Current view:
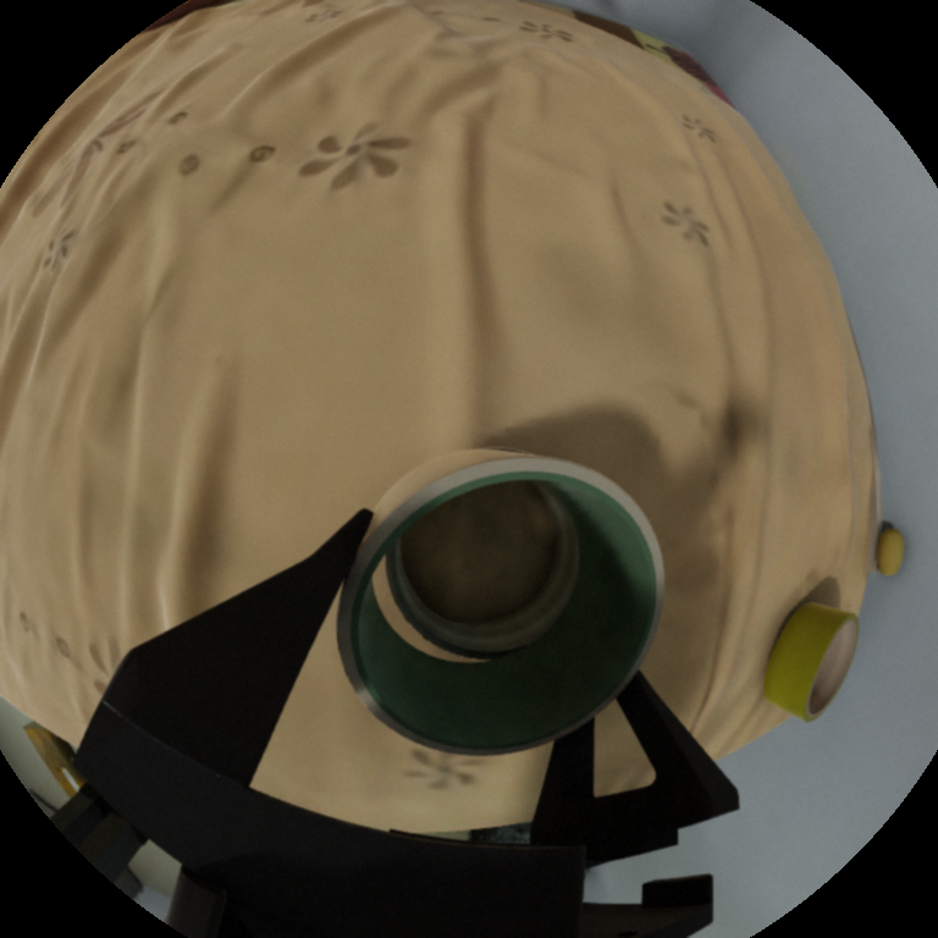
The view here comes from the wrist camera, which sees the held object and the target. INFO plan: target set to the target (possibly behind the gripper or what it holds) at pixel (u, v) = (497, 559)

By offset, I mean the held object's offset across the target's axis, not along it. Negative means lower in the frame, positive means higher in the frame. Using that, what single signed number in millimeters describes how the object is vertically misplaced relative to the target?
-3.2 mm

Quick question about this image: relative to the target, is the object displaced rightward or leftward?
It's displaced leftward.

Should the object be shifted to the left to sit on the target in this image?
No

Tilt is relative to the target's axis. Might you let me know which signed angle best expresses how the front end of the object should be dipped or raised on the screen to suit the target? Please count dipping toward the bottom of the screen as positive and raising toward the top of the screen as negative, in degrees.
+8°

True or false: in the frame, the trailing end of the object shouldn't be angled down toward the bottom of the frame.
True

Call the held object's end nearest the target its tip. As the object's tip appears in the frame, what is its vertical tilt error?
Tip tilted up

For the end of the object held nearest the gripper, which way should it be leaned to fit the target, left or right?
left

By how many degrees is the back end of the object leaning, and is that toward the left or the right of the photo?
3°, toward the right.
